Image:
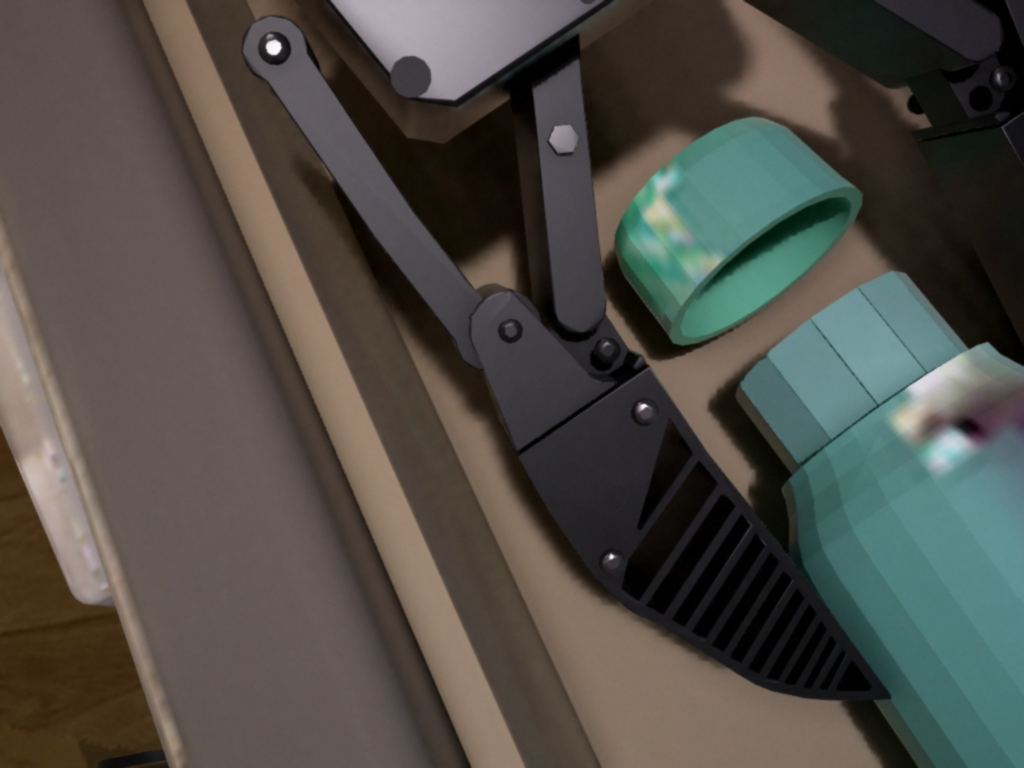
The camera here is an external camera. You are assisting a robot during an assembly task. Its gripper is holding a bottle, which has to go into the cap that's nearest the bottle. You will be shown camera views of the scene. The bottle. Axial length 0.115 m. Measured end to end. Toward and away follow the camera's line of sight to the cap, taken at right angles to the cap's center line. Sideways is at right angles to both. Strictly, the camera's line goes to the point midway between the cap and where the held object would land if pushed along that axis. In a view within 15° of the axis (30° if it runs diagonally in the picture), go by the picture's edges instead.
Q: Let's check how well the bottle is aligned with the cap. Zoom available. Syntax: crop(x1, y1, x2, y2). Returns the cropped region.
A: crop(414, 0, 1024, 610)
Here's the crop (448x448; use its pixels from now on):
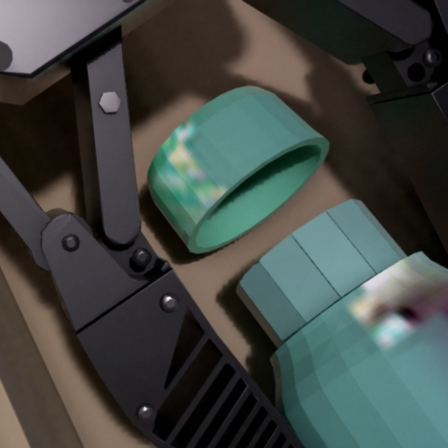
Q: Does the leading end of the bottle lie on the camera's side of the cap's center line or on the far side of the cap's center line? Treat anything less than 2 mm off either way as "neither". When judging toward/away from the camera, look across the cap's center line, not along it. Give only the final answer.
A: neither
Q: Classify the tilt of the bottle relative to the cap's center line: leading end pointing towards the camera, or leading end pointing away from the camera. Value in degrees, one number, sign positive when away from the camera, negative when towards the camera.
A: -2
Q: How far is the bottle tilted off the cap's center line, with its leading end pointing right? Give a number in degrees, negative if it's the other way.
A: 1
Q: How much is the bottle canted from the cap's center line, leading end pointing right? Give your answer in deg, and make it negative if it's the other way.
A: 1
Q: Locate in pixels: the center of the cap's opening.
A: [258, 198]
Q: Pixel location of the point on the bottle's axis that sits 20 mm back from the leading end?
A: [352, 317]
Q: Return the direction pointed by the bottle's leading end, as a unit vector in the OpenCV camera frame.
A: [-0.54, -0.79, 0.29]
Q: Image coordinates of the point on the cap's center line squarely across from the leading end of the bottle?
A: [298, 246]
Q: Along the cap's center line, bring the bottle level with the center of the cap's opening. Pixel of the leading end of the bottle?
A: [257, 198]
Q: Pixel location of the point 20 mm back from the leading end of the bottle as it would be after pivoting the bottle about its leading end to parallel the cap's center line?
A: [354, 316]
